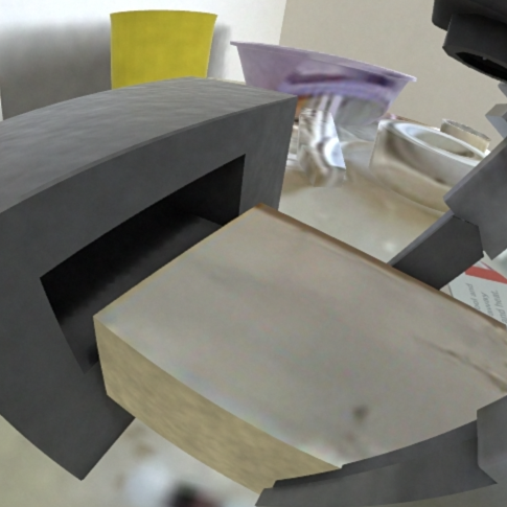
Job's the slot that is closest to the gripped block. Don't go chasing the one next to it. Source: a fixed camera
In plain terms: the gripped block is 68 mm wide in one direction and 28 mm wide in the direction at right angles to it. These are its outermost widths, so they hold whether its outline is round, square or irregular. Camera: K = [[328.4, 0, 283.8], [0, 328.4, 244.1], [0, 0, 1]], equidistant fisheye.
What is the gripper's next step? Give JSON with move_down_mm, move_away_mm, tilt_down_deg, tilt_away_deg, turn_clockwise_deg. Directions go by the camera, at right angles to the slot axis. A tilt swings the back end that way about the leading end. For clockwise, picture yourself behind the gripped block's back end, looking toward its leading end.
{"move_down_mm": -6.4, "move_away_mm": -10.5, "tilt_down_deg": -4, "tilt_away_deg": -4, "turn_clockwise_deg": -7}

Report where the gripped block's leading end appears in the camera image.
(192, 284)

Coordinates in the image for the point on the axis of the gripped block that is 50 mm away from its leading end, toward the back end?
(362, 375)

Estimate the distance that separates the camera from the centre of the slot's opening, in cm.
8.3 cm

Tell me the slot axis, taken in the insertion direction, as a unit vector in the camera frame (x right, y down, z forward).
[-0.90, -0.35, 0.25]

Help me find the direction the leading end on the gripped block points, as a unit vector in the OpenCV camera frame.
[-0.88, -0.44, 0.19]

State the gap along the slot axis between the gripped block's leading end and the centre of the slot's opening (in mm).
4.7 mm

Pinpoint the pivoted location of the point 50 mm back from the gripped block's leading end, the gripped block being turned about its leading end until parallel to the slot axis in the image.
(370, 363)

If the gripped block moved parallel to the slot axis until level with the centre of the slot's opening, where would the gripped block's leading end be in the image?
(179, 277)

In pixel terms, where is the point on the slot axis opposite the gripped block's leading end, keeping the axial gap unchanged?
(186, 253)
